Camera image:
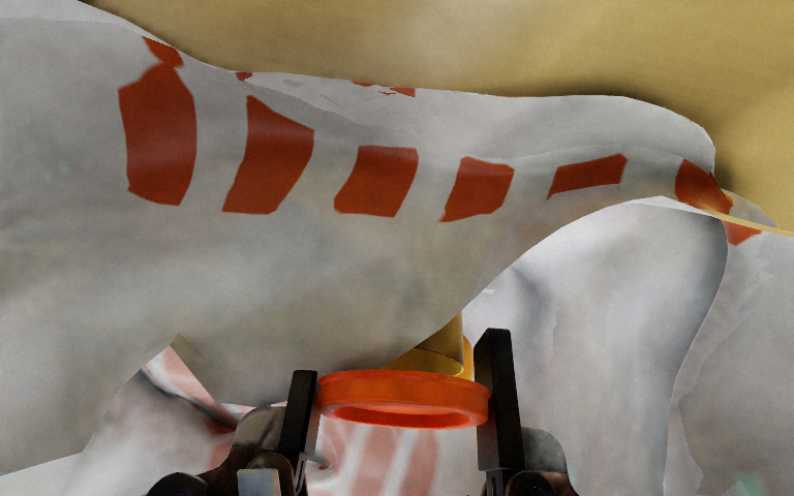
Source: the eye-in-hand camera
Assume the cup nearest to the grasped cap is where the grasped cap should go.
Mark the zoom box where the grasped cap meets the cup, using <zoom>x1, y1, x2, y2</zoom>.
<zoom>300, 176, 620, 496</zoom>
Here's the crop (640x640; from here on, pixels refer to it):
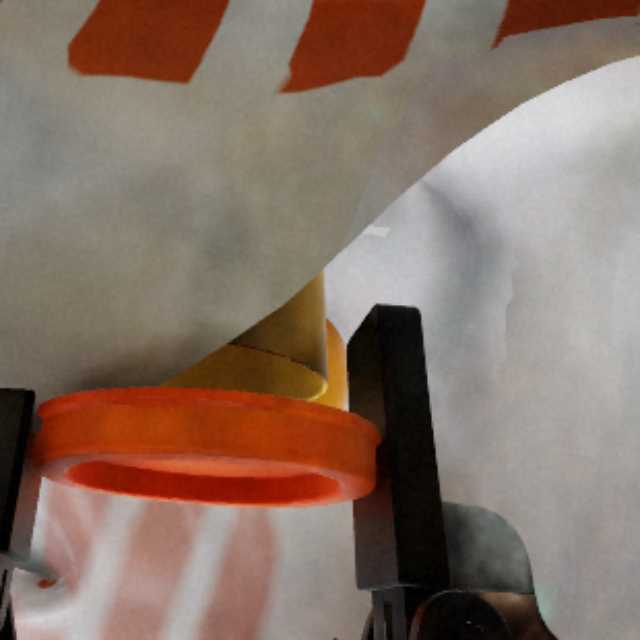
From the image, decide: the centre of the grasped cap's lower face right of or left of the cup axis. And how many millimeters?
1.7 mm right
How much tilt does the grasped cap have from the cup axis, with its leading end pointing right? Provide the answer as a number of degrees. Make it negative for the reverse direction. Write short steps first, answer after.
Leading end at [205, 429]
10 mm back along its center line: [203, 500]
If it were straight, that would be at [199, 500]
The difference has a component of 4.4 px right
At about 6.87 px/mm, that's 4.4 / 6.87 = 0.6 mm
Its back end leans asin(0.6 / 10) = 3° that way, so its leading end points left
Final answer: -3
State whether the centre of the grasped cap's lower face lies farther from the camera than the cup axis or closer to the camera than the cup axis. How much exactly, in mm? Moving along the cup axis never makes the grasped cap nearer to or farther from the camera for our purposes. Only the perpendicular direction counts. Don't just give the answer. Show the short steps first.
Leading end at [205, 429], cup at [200, 377]
Gap along the axis ≈ 12.3 mm
Pushed straight on, it lands at [212, 349]
Its miss has a component of 29.2 px closer to the camera
Scale that way ≈ 1.65 px/mm
Offset = 29.2 / 1.65 = 17.7 mm
Final answer: 17.7 mm closer
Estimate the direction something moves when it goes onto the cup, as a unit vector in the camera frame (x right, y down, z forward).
[0.10, -0.84, 0.53]
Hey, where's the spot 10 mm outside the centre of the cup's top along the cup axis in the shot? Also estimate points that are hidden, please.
[194, 435]
